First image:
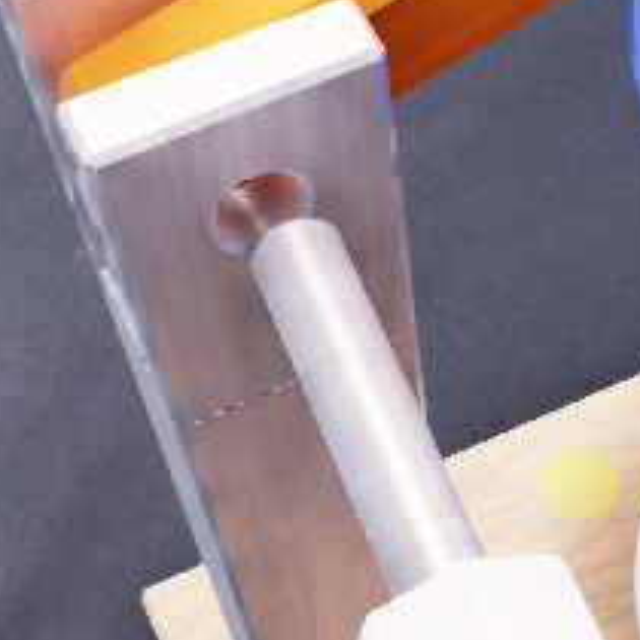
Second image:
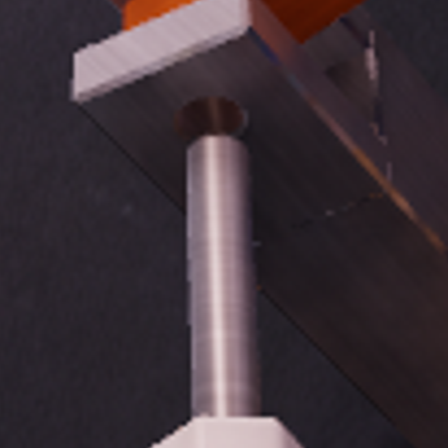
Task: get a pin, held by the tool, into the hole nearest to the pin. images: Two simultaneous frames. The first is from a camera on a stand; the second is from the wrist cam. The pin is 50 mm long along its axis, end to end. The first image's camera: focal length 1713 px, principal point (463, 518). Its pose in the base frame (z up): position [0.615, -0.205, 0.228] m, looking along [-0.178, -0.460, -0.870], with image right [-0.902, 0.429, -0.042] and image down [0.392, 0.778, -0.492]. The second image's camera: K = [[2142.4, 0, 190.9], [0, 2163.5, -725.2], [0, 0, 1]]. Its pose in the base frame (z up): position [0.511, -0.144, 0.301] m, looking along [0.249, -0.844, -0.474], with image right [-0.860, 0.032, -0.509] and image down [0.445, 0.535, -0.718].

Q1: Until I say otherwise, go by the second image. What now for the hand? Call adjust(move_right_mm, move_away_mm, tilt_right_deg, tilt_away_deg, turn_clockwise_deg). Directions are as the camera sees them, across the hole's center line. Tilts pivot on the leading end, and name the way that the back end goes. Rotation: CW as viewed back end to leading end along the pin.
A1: adjust(-0.5, 0.5, 1, -5, 0)
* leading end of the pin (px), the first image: (290, 239)
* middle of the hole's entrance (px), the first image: (262, 211)
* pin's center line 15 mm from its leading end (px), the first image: (373, 427)
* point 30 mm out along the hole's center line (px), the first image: (456, 572)
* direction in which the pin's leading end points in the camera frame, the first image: [-0.38, -0.83, 0.40]
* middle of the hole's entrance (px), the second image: (210, 120)
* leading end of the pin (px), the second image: (217, 145)
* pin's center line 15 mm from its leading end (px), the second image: (222, 298)
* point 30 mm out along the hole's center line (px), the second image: (224, 422)
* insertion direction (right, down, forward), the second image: [-0.03, -0.54, 0.84]
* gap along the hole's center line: 3.2 mm
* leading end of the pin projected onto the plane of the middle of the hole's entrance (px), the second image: (215, 116)
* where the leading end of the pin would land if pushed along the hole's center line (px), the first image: (271, 205)

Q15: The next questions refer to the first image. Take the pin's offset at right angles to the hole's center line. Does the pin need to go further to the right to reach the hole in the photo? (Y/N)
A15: N

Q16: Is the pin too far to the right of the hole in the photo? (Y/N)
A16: Y
